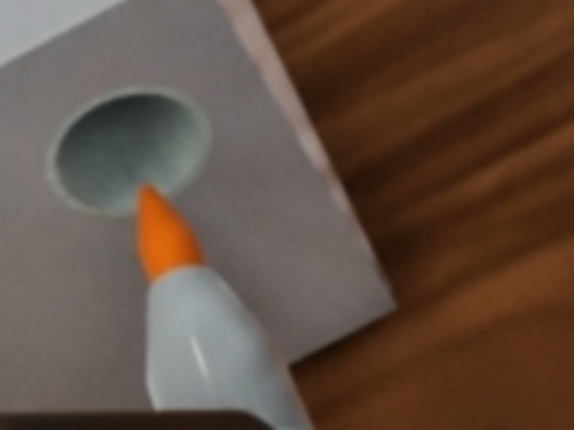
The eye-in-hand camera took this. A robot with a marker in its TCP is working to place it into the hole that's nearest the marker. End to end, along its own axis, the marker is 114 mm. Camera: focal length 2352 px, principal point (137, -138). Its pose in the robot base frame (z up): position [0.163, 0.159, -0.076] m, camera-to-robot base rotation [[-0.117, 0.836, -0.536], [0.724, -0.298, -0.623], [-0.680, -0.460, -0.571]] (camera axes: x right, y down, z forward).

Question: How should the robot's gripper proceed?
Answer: Tilt the marker's back end 12.3° nearer to the camera, pivoting on its leading end. Move the marker 1.5 mm nearer to the camera. Then push it straight in.
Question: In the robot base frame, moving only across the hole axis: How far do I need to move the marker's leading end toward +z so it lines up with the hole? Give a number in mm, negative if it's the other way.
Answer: +1.4
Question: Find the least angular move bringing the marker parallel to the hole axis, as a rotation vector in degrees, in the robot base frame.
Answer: [5, -9, 7]
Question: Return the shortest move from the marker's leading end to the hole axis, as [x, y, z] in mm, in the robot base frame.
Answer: [-0.3, 0.5, 1.4]
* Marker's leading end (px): (144, 185)
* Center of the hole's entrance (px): (129, 152)
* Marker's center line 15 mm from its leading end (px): (205, 349)
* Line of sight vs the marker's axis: 58.7°
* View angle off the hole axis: 45.5°
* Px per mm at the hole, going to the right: 12.8
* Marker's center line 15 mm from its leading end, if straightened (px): (199, 325)
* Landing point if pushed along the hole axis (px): (136, 164)
